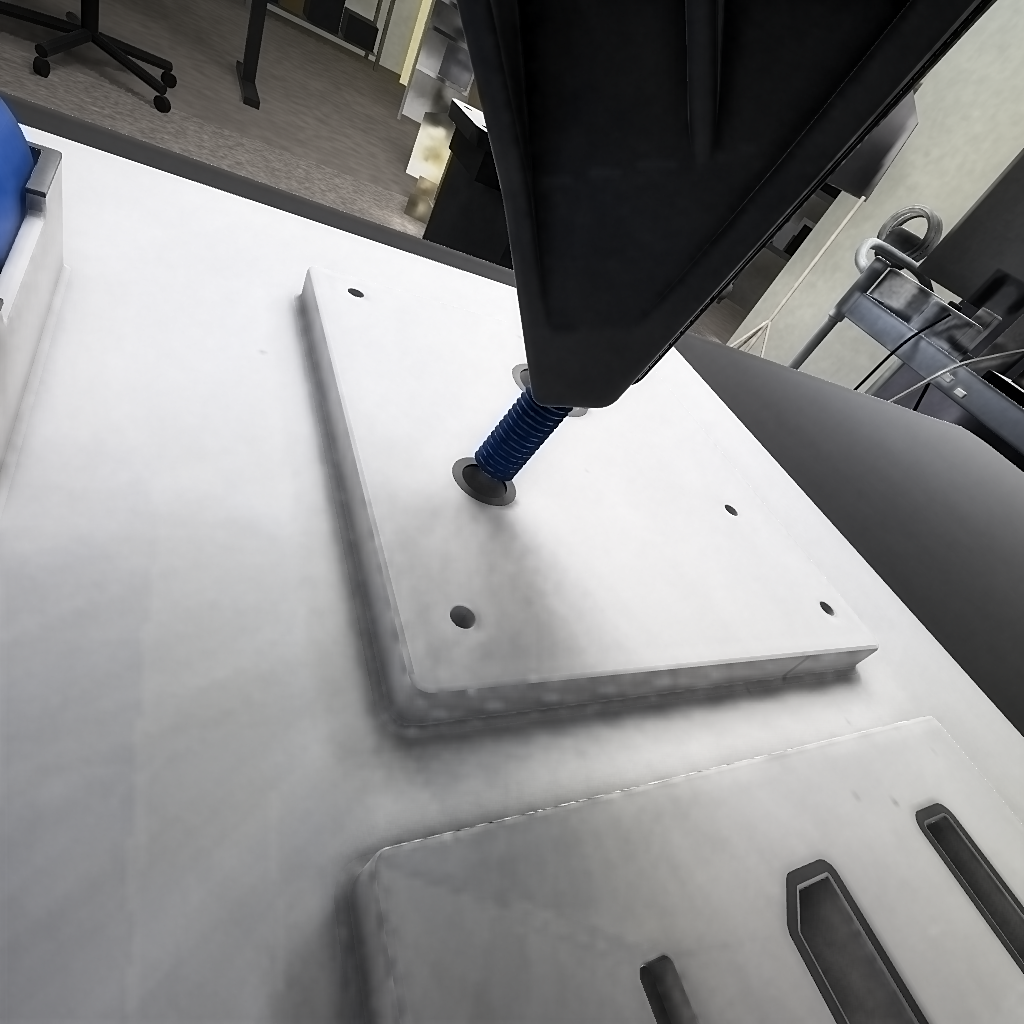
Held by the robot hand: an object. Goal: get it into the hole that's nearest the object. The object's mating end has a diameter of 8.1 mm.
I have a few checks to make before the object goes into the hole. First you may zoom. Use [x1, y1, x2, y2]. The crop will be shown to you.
[410, 320, 600, 510]
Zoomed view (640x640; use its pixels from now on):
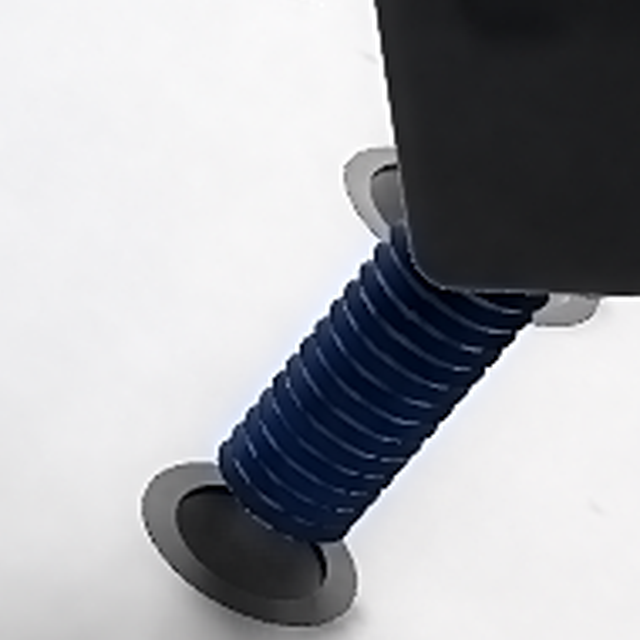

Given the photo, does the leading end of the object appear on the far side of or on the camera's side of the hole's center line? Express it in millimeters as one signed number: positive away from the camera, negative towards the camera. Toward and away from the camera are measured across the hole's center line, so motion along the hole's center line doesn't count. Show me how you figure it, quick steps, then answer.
Leading end at x=281, y=492, hole at x=252, y=541
Gap along the axis ≈ 3.4 mm
Pushed straight in, it lands at x=255, y=538
Its miss has a component of 4.1 px away from the camera
Scale that way ≈ 10.55 px/mm
Offset = 4.1 / 10.55 = 0.4 mm
=> 0.4

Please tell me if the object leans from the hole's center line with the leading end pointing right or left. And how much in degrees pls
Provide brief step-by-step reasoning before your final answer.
Leading end at x=281, y=492
10 mm back along its center line: x=391, y=359
If it were straight, that would be at x=365, y=344
The difference has a component of 30.1 px right
At about 20.13 px/mm, that's 30.1 / 20.13 = 1.5 mm
Its top leans asin(1.5 / 10) = 9° that way, so its leading end points left
=> 9 deg left
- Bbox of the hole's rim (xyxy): [175, 484, 327, 600]
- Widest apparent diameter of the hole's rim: 166 px
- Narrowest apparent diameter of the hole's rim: 93 px
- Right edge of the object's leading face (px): x=343, y=538
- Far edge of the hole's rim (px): x=274, y=501
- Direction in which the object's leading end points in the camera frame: [-0.56, 0.62, 0.54]
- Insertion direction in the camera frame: [-0.43, 0.69, 0.58]
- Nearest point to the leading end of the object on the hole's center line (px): x=278, y=495
